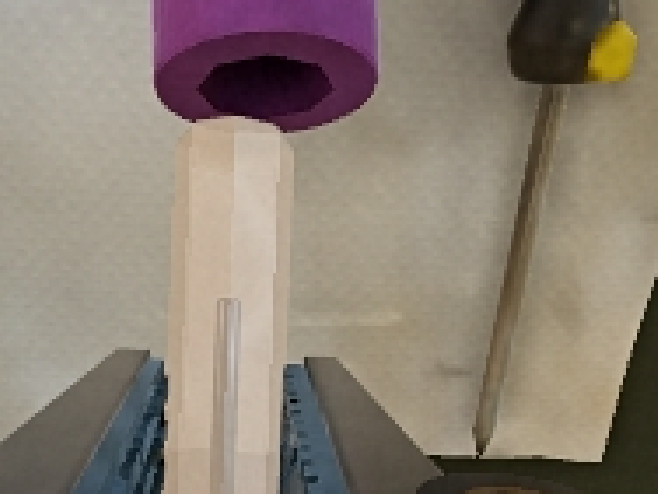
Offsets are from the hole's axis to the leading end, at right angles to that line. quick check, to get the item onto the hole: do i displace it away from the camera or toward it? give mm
toward the camera, 2.3 mm

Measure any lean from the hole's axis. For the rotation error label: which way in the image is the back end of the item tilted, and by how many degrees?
Left, 3°

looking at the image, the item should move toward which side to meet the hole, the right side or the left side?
the right side
